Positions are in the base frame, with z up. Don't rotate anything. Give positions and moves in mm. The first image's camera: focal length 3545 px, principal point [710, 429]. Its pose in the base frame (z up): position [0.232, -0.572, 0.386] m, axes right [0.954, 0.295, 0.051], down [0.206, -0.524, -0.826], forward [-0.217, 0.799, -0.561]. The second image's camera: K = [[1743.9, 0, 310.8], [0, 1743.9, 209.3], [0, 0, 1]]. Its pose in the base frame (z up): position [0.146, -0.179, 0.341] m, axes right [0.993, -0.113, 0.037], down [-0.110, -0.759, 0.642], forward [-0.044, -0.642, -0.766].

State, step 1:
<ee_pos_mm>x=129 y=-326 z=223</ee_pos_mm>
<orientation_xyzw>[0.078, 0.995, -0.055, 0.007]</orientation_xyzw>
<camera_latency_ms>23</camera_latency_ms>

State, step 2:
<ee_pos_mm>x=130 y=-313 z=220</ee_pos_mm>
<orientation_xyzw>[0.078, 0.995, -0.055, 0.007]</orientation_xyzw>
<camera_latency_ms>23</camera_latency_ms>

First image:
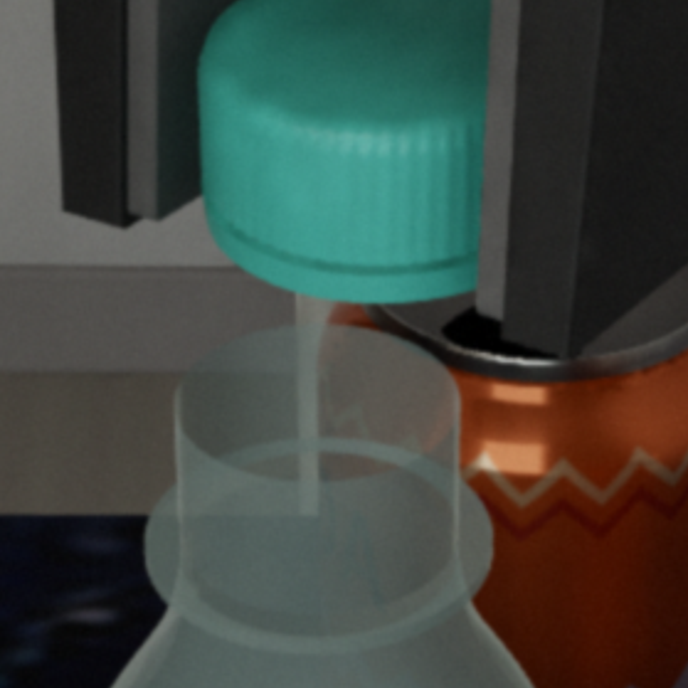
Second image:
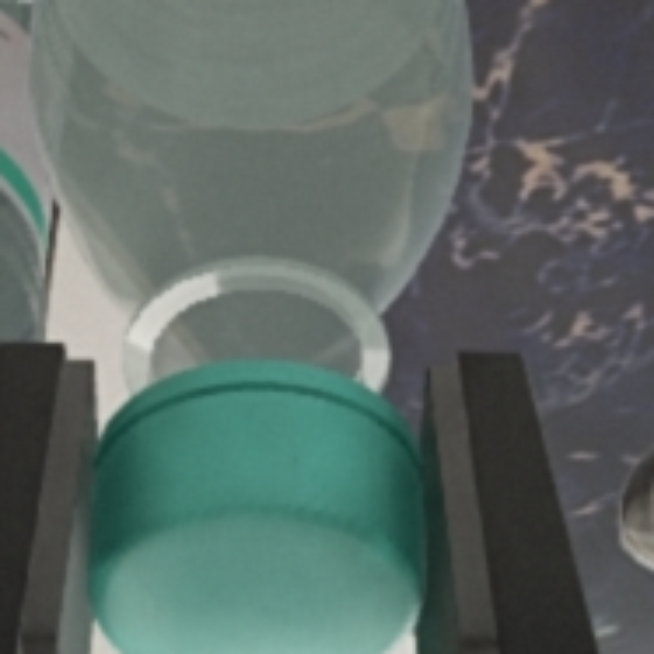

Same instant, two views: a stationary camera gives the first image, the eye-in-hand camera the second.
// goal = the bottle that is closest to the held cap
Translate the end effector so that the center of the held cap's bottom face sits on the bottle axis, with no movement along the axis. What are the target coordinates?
x=128 y=-327 z=220
